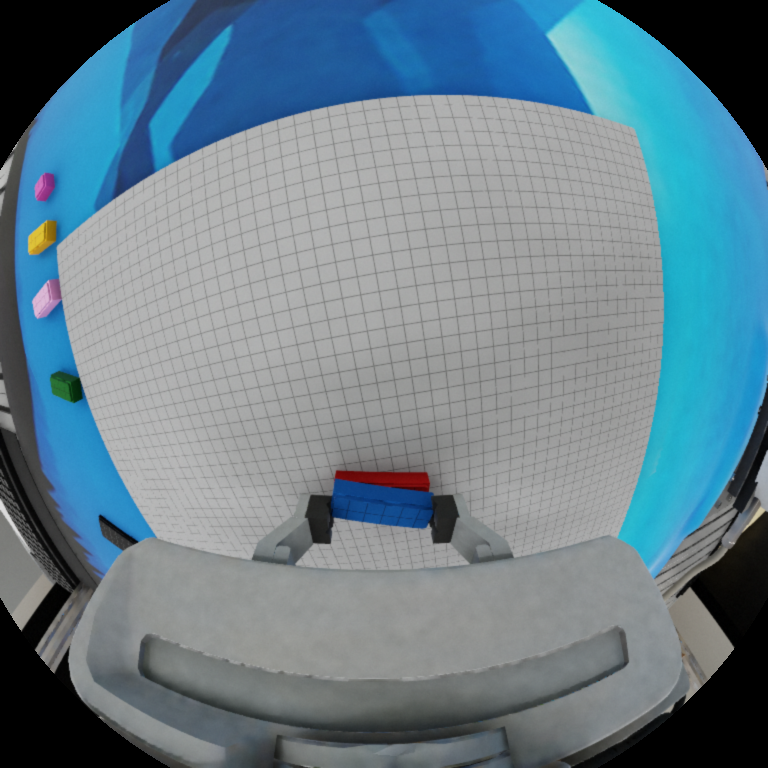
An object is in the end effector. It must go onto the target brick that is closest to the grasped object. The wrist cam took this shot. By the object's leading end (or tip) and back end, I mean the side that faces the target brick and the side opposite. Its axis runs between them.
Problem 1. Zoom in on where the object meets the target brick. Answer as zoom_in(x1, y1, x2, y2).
zoom_in(300, 420, 450, 570)
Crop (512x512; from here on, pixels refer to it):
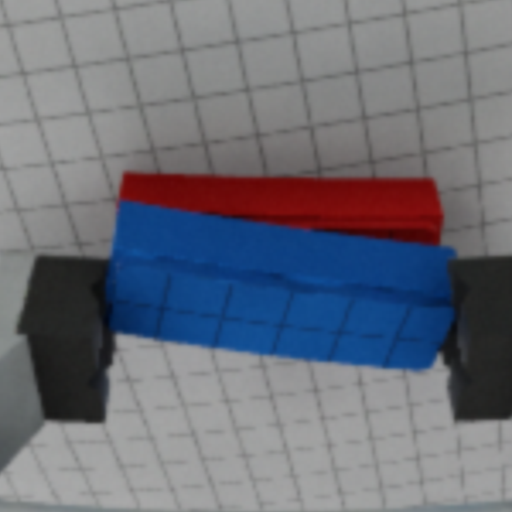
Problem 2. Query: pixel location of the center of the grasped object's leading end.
[279, 266]
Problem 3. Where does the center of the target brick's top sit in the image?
[279, 264]
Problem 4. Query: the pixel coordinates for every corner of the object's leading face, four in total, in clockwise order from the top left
[119, 199], [456, 247], [423, 321], [105, 278]
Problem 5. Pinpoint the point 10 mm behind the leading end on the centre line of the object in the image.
[281, 317]
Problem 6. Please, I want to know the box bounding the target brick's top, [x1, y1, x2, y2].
[119, 221, 439, 299]
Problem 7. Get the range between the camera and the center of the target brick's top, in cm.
15.5 cm
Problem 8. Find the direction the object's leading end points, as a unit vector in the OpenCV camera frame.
[-0.03, -0.38, 0.92]
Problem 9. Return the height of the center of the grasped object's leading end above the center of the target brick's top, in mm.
4 mm
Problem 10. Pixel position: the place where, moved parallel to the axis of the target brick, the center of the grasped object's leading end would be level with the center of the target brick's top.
[279, 250]
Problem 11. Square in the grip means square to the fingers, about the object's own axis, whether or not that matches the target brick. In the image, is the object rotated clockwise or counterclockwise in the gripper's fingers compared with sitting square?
clockwise
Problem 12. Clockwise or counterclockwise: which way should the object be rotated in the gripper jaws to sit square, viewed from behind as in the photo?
Counterclockwise
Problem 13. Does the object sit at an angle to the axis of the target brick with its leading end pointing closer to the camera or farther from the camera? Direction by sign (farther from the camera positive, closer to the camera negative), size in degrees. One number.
-4
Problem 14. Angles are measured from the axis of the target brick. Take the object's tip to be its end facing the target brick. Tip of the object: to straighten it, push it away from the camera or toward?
Away
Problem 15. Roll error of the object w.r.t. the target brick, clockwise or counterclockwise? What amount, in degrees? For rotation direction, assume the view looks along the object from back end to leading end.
clockwise, 10 deg
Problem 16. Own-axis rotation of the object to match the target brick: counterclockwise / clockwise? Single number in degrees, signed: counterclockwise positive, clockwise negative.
10
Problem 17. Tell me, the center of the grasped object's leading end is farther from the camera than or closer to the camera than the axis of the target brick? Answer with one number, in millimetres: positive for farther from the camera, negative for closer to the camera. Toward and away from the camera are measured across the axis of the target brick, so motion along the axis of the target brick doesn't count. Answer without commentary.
-3
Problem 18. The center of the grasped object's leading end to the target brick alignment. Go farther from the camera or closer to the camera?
farther
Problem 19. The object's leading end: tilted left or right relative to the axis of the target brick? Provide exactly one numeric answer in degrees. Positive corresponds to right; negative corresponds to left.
0
